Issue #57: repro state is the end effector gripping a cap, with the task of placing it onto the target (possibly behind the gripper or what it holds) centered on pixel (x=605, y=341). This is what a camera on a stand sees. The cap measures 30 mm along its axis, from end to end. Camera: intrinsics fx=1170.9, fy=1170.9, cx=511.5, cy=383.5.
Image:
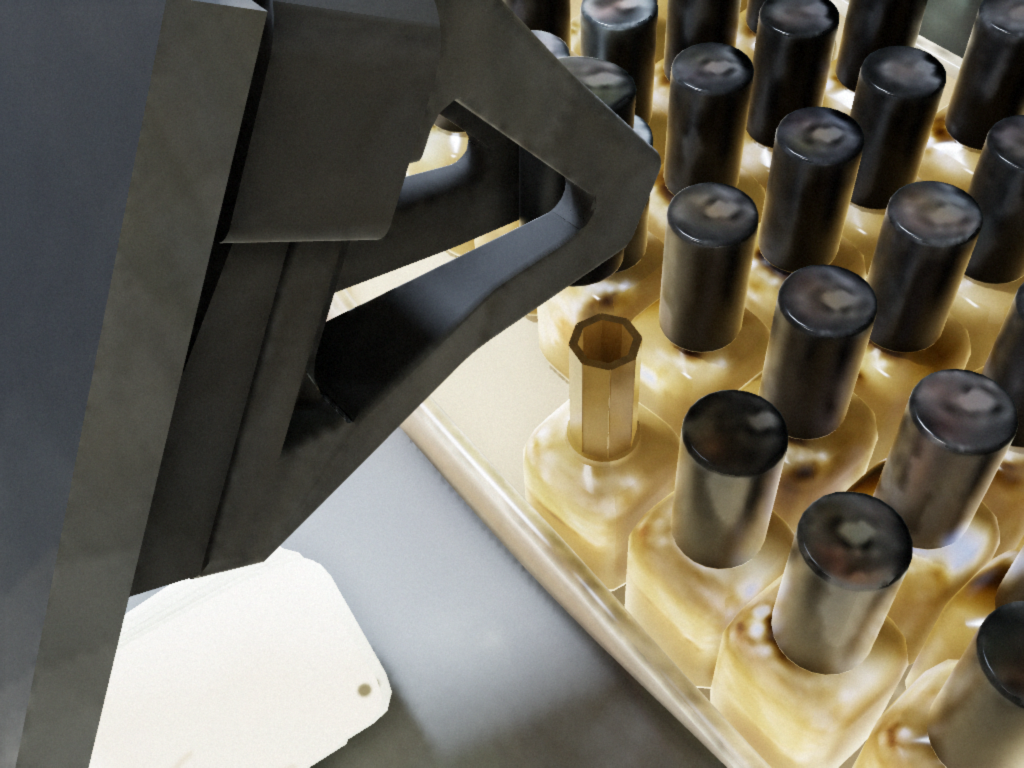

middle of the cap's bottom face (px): (571, 256)
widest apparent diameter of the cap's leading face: 104 px
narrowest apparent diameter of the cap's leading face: 64 px
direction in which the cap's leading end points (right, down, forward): [0.00, 0.72, 0.70]
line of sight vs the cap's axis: 52°
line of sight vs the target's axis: 39°
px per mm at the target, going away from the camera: 4.8
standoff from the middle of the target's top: 16.3 mm
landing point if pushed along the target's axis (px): (572, 325)
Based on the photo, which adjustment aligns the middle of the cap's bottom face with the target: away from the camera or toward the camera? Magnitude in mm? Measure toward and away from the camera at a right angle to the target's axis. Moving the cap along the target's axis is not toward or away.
toward, 3.3 mm
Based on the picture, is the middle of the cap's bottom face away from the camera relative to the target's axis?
yes
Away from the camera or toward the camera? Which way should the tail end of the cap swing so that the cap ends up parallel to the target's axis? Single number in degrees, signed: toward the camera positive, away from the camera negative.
9
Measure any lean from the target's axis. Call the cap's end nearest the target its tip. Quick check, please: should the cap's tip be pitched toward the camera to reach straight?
No
